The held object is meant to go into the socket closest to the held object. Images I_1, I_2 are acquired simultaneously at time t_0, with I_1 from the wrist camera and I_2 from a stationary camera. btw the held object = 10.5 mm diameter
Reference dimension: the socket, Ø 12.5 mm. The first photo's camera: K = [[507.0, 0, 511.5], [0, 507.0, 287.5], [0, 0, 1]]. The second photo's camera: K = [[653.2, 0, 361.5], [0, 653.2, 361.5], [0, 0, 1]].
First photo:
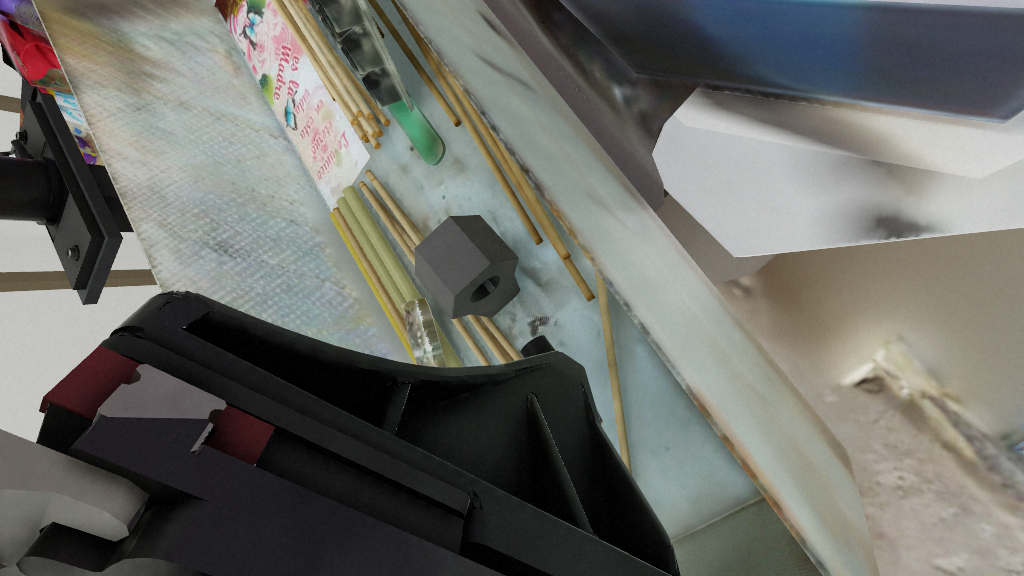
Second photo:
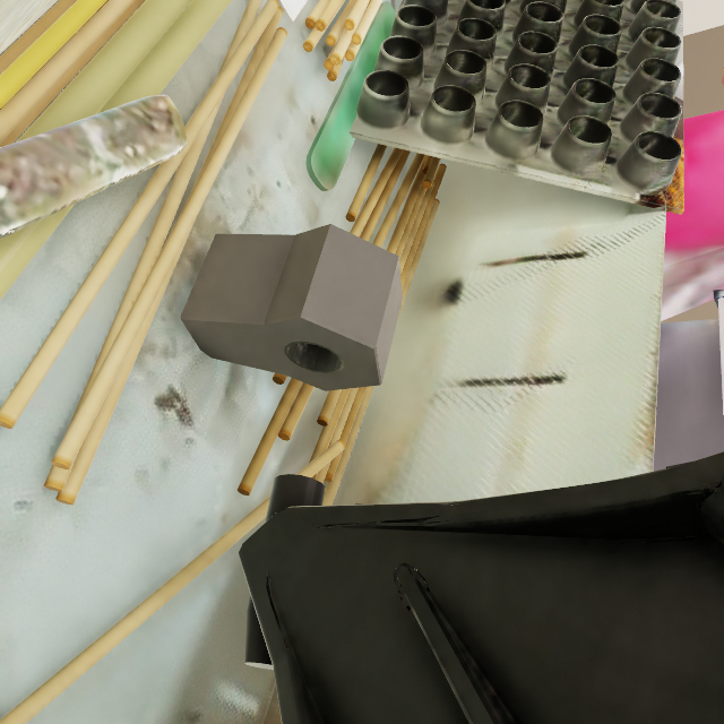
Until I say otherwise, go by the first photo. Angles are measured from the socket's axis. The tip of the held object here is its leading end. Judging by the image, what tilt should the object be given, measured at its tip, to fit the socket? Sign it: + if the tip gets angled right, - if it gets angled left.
-4°
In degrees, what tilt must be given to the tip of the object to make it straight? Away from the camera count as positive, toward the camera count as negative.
-6°
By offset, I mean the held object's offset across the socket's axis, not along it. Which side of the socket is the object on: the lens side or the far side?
the lens side
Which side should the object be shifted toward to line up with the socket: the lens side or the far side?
the far side
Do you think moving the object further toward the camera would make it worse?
Yes
